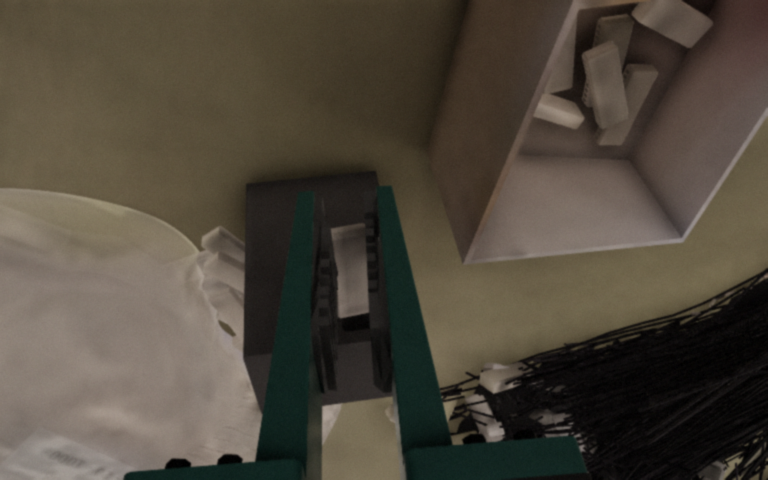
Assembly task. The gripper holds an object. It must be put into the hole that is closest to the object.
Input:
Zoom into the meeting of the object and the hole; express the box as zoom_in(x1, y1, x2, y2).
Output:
zoom_in(280, 220, 430, 370)
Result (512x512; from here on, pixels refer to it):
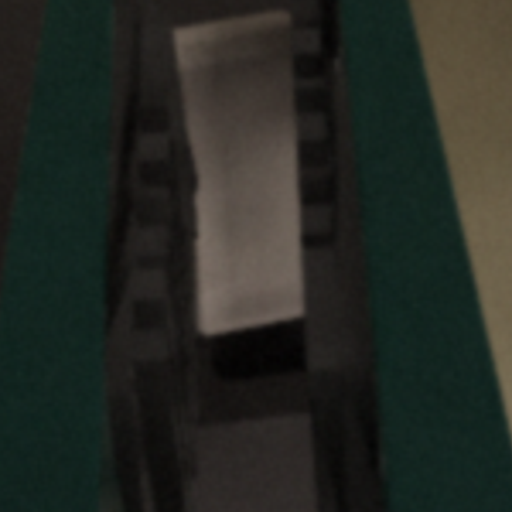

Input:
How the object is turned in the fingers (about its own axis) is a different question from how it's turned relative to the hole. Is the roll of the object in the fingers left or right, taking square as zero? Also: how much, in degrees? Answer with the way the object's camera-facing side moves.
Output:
Right, 11 degrees

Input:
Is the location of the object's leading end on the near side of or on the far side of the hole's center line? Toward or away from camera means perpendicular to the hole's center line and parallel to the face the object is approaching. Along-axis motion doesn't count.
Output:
Far side

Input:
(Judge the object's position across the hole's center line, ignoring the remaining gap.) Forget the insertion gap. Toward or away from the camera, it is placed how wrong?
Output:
Too far away from the camera

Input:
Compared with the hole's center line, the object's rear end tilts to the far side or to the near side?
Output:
Far side

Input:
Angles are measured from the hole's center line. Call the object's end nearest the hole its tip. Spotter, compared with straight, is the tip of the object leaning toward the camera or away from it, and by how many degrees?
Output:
Toward the camera, 6°

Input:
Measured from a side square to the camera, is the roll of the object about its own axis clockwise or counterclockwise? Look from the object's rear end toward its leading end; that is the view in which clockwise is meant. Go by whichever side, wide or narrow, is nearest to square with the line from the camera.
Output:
Counterclockwise
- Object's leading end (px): (250, 308)
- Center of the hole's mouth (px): (274, 343)
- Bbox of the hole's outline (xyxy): [207, 306, 343, 382]
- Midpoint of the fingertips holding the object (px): (233, 24)
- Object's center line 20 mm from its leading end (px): (240, 146)
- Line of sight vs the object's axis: 42 degrees
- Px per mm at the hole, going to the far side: 9.1
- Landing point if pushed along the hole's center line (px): (251, 316)
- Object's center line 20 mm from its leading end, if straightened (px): (239, 163)
